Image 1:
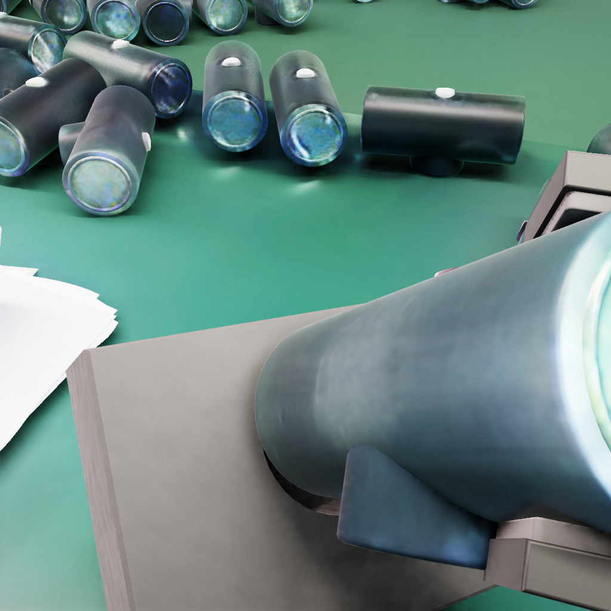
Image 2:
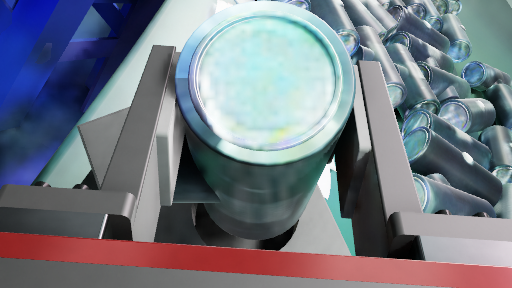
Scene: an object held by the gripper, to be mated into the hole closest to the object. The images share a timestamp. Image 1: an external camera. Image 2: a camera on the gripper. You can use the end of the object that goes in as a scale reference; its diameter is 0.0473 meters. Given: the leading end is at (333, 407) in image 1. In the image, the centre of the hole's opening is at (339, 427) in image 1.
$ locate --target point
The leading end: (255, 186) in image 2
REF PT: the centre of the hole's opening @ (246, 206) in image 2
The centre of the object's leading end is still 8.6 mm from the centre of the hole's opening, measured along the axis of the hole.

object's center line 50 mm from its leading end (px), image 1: (438, 396)
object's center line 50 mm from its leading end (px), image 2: (258, 150)
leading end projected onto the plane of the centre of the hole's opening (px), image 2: (254, 191)
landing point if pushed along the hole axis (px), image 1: (320, 409)
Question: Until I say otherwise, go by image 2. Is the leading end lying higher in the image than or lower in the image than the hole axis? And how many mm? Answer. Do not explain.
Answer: higher, 7.0 mm
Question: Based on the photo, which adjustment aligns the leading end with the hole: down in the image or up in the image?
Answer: down
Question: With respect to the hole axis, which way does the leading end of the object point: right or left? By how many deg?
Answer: right, 1°
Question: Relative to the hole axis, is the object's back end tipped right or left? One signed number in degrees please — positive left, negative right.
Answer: 1
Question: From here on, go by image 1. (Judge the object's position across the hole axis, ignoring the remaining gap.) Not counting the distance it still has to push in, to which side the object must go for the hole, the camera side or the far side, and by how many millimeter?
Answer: To the far side, 5.6 mm.
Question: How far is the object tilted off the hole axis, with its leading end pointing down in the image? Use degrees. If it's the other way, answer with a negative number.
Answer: -1
